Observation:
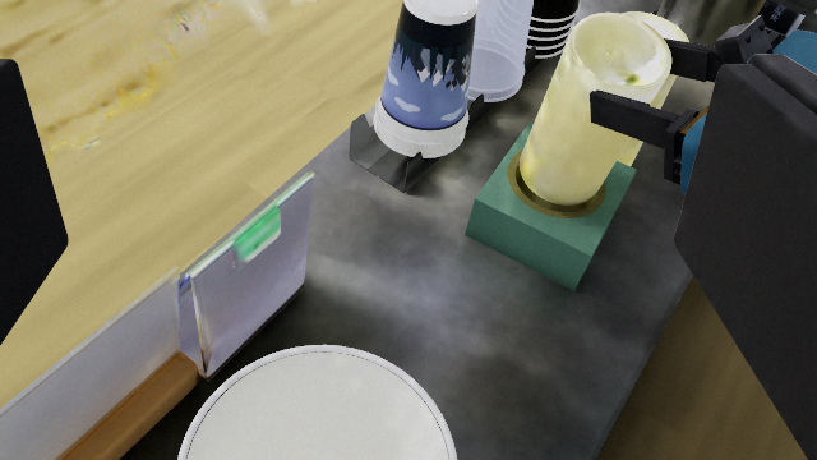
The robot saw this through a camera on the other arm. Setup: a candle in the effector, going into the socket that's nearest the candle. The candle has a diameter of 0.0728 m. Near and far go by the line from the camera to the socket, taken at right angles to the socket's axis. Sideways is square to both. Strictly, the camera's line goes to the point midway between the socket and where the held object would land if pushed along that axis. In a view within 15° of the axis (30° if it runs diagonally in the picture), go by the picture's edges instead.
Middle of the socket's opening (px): (556, 180)
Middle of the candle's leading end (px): (560, 171)
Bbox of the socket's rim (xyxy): [515, 150, 597, 212]
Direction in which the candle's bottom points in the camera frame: [-0.11, 0.51, 0.86]
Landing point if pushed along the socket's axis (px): (556, 180)

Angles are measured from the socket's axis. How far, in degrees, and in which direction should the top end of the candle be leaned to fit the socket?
3° to the left

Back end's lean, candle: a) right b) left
a

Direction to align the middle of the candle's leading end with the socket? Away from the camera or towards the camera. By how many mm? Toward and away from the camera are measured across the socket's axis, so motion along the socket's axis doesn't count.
1 mm away

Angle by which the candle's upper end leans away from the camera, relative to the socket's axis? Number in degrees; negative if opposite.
-8

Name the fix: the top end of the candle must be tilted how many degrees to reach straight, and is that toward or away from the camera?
8 degrees away from the camera

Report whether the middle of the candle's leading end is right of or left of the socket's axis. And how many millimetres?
0 mm
